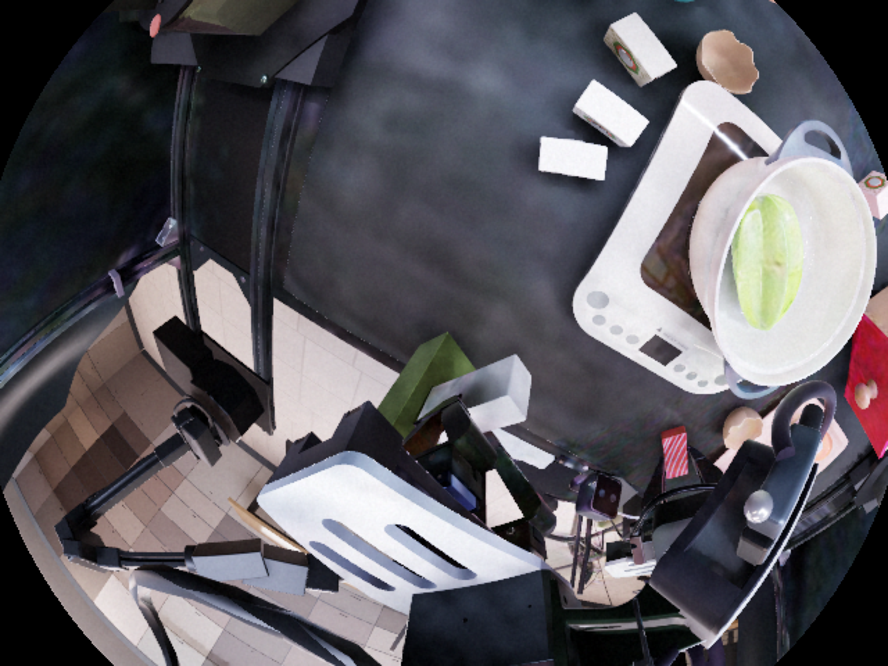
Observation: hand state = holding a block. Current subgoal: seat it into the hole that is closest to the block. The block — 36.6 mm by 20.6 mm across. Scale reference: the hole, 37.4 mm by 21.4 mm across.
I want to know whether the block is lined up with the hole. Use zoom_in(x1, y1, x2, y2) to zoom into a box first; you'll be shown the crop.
zoom_in(350, 340, 530, 520)
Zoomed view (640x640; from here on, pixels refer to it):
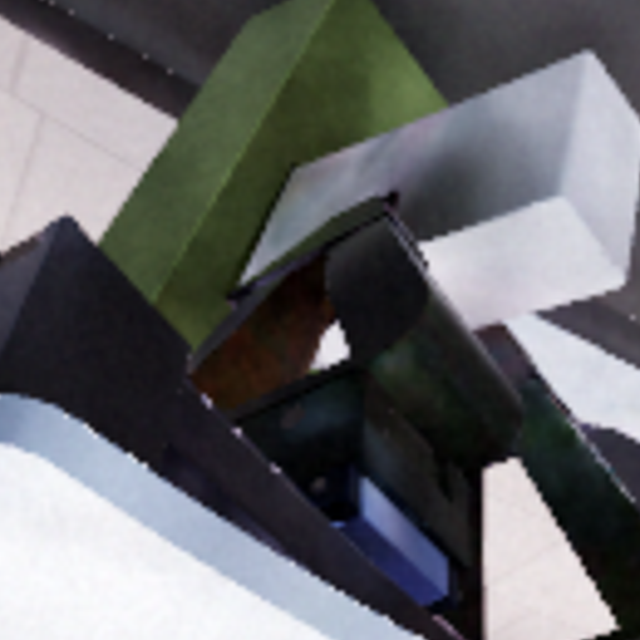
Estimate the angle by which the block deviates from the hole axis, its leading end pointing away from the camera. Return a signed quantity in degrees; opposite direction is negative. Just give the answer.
-1
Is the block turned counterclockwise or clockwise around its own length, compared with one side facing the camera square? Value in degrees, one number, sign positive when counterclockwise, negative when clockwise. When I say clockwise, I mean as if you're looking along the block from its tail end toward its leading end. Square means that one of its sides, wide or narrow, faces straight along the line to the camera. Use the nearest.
36
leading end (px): (293, 269)
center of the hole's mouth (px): (293, 262)
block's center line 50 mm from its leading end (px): (514, 195)
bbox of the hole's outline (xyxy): [221, 160, 354, 370]
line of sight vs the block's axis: 50 degrees
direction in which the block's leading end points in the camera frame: [-0.75, 0.39, 0.53]
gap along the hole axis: 1.0 mm
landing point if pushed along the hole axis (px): (289, 270)
